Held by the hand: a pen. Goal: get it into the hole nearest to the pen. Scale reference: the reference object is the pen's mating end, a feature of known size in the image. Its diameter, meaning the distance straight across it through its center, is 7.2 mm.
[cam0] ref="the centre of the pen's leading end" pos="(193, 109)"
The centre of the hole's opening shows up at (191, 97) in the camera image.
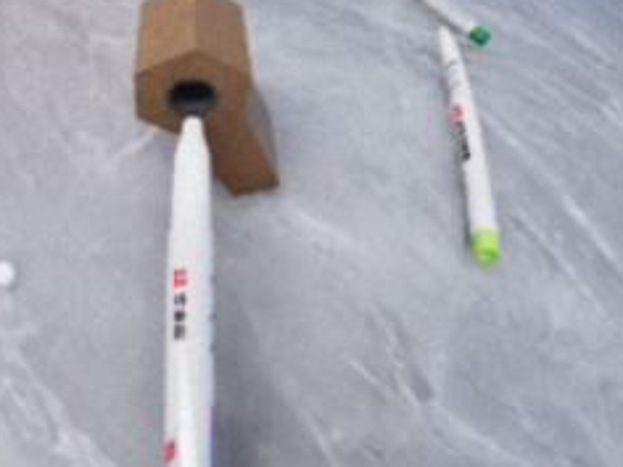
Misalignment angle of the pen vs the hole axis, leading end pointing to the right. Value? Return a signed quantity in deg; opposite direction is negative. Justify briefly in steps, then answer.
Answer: Leading end at (193, 109)
50 mm back along its center line: (190, 306)
If it were straight, that would be at (198, 291)
The difference has a component of 9.1 px to the left
At about 4.94 px/mm, that's 9.1 / 4.94 = 1.8 mm
Its back end leans asin(1.8 / 50) = 2° that way, so its leading end points to the right
Answer: 2

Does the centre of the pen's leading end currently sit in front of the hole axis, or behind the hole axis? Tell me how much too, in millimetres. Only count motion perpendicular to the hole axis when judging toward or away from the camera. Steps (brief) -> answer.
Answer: Leading end at (193, 109), hole at (191, 97)
Gap along the axis ≈ 1.4 mm
Pushed straight in, it lands at (193, 105)
Its miss has a component of 8.0 px away from the viewer
Scale that way ≈ 2.87 px/mm
Offset = 8.0 / 2.87 = 2.8 mm
Answer: 2.8 mm behind

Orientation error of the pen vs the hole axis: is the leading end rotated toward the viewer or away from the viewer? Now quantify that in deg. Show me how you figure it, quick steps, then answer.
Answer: If it were straight, the pen would be seen about 44° from end-on
It's seen about 55° from end-on
Its back end leans 55 - 44 = 11° away from the viewer, so its leading end points toward the viewer
Answer: 11° toward
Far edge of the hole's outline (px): (191, 113)
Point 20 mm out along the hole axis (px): (192, 158)
